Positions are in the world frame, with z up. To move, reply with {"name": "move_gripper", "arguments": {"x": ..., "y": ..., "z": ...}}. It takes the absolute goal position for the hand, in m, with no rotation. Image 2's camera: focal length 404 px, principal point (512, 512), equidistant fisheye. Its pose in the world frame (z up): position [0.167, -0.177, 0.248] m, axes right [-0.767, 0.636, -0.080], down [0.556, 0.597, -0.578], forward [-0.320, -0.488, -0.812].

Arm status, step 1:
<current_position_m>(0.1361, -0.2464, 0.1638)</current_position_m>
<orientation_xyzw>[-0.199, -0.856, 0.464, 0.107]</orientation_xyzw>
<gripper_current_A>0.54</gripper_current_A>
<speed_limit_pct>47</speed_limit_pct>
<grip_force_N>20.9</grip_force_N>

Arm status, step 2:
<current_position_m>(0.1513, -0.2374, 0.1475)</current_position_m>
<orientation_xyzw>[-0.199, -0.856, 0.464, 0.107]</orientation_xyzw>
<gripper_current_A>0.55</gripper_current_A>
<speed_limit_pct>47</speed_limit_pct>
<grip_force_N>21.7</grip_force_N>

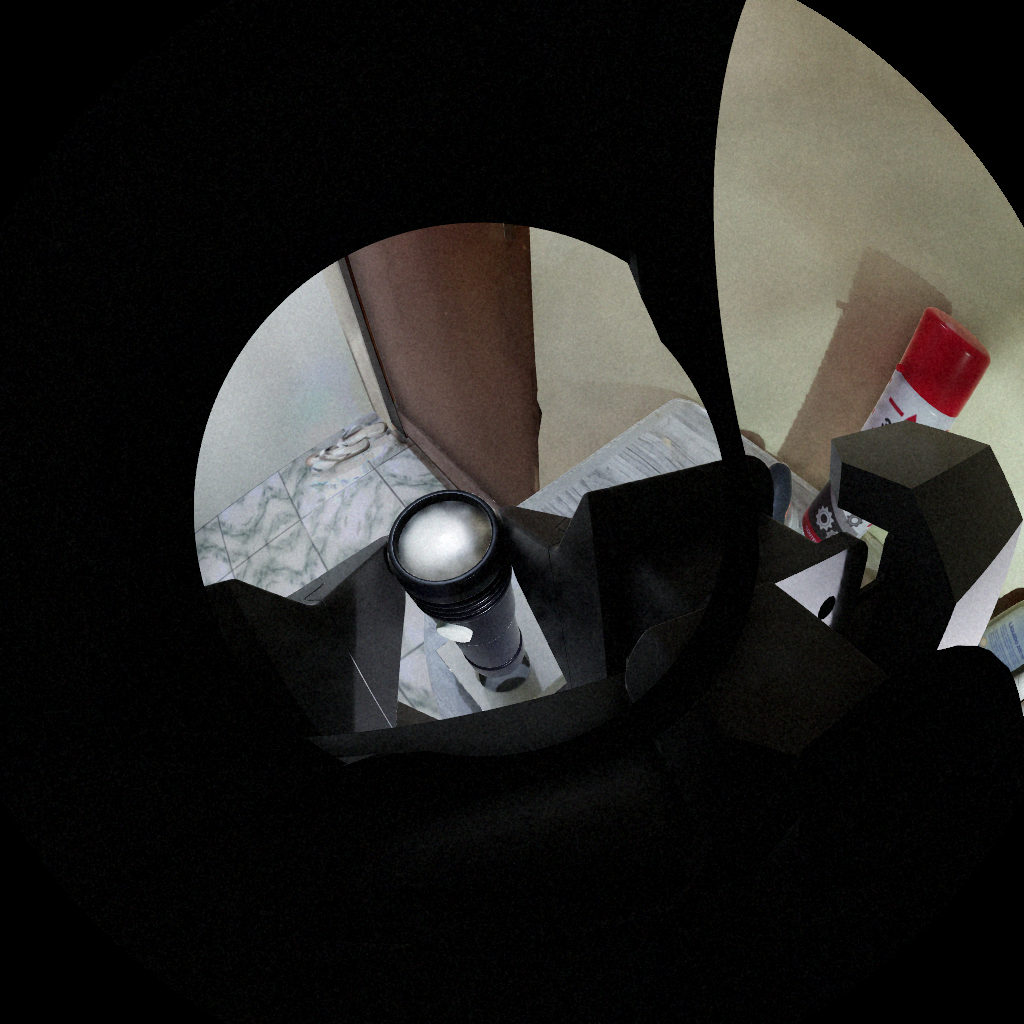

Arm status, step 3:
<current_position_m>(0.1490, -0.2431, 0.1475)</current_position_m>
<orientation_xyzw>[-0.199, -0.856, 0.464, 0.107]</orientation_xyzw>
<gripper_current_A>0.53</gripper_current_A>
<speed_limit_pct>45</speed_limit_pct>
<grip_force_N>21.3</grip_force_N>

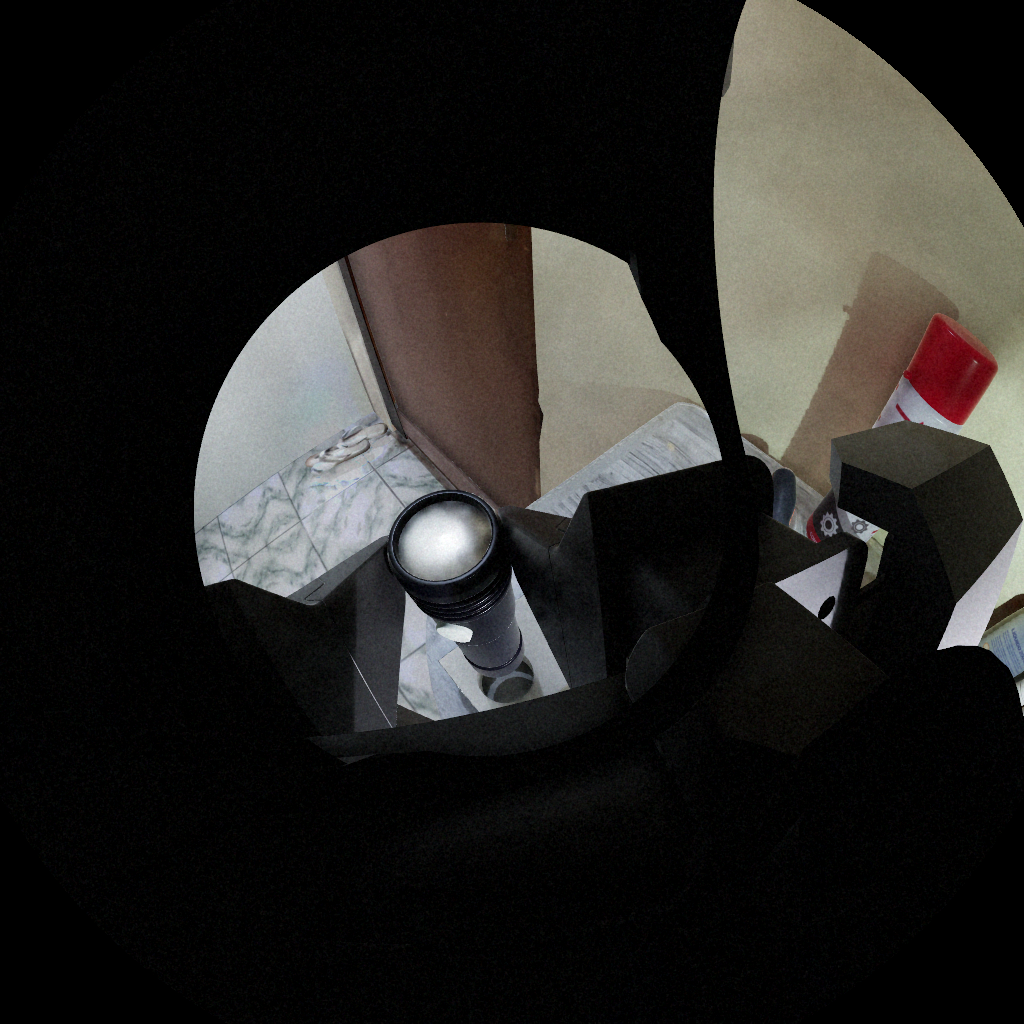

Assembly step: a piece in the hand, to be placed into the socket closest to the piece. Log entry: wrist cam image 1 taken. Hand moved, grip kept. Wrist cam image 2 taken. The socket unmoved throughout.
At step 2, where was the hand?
(0.1513, -0.2374, 0.1475)

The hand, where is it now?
(0.1490, -0.2431, 0.1475)

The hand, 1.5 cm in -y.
{"name": "move_gripper", "arguments": {"x": 0.1490, "y": -0.2581, "z": 0.1475}}

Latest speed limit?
45%
